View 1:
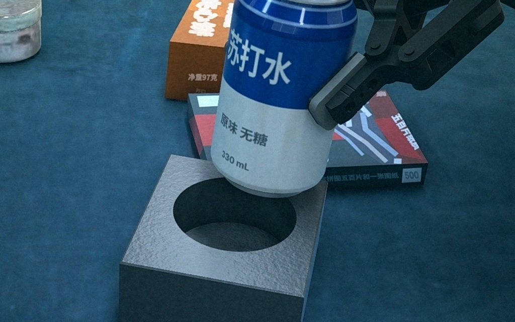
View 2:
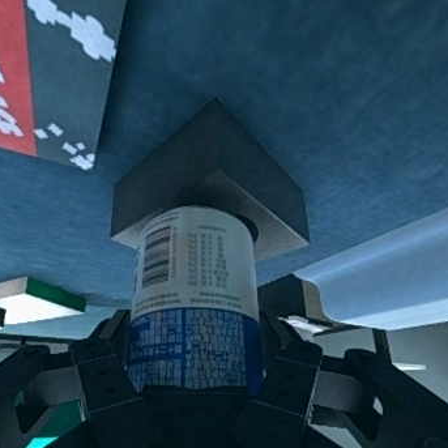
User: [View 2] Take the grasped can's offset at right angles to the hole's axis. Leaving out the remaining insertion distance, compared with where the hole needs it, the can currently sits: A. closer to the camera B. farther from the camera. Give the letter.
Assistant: A
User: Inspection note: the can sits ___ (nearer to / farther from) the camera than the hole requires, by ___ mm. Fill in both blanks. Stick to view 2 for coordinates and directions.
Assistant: Nearer to, 26.3 mm
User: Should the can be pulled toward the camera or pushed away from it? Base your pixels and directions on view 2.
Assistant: pushed
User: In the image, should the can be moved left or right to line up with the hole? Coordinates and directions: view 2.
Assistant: Right
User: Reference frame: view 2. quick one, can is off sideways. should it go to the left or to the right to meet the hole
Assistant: to the right
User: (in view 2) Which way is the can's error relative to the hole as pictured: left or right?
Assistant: Left
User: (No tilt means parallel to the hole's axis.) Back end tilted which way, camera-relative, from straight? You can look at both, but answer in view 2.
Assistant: Toward the camera.
